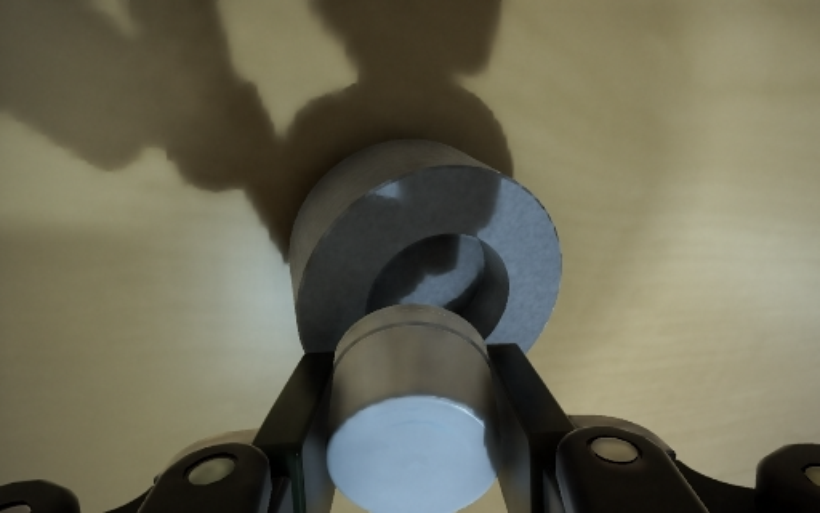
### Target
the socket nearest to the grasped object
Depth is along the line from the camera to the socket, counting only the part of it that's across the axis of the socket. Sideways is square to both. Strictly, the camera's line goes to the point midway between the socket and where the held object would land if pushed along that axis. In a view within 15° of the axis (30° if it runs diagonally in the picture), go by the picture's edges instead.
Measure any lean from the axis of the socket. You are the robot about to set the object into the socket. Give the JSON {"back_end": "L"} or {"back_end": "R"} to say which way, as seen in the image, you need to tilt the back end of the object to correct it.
{"back_end": "R"}
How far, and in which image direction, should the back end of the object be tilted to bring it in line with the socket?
14.3° to the right
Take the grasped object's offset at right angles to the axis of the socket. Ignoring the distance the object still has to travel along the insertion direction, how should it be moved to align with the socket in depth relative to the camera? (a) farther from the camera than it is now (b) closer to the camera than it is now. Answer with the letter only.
b
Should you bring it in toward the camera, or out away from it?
In toward the camera
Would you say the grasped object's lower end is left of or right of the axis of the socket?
Left
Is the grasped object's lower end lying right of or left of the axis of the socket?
Left
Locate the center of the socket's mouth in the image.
(440, 304)
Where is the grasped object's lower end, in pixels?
(411, 369)
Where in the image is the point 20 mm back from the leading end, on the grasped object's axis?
(414, 447)
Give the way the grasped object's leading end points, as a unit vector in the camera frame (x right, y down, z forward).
[-0.02, -0.43, 0.90]
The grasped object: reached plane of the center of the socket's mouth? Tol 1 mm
No
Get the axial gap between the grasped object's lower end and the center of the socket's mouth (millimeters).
13 mm
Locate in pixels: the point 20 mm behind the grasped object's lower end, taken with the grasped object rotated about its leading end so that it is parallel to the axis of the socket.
(445, 443)
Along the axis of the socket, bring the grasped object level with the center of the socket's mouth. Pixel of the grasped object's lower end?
(395, 334)
